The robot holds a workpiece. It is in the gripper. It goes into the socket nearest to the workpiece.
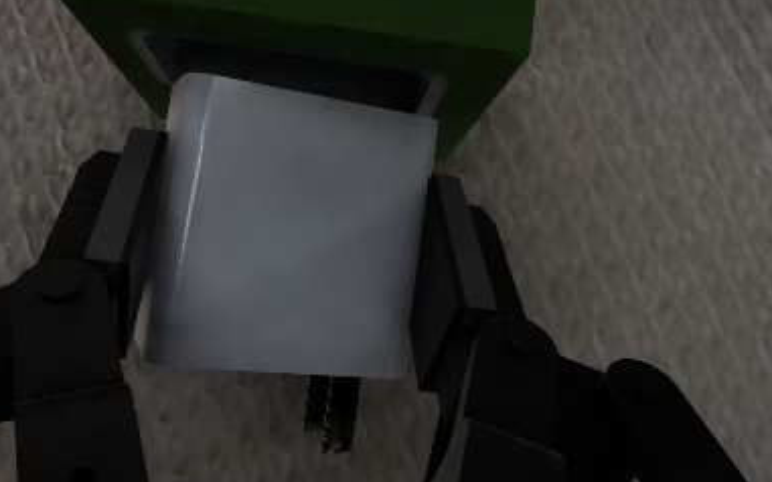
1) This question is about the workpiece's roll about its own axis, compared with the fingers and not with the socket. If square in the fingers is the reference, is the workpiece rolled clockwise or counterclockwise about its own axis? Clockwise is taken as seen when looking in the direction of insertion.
clockwise
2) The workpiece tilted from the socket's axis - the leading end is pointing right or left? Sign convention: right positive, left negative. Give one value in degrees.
-1.4
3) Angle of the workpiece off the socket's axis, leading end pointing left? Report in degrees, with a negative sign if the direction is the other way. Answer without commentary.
+1.4
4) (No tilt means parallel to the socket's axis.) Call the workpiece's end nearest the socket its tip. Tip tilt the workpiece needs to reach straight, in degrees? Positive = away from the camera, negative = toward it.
+8.4°
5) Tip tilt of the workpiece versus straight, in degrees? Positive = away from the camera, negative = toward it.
-8.4°
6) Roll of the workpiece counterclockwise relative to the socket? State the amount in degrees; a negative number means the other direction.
-20.3
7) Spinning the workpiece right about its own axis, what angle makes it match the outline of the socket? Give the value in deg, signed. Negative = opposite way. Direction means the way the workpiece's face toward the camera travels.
-20.3
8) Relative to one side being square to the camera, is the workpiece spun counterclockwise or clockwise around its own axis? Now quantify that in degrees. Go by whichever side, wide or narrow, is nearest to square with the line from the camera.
clockwise, 16.3°
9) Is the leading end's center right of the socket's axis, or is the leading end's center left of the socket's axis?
right
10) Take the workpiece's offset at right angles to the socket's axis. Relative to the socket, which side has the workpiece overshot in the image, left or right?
Right
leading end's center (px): (304, 104)
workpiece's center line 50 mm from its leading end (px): (267, 358)
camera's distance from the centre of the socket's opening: 14.0 cm
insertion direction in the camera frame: [0.15, -0.97, 0.19]
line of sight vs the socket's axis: 71.8°
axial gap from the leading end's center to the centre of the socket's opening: 4.2 mm
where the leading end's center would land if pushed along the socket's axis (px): (307, 84)
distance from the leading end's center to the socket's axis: 3.6 mm
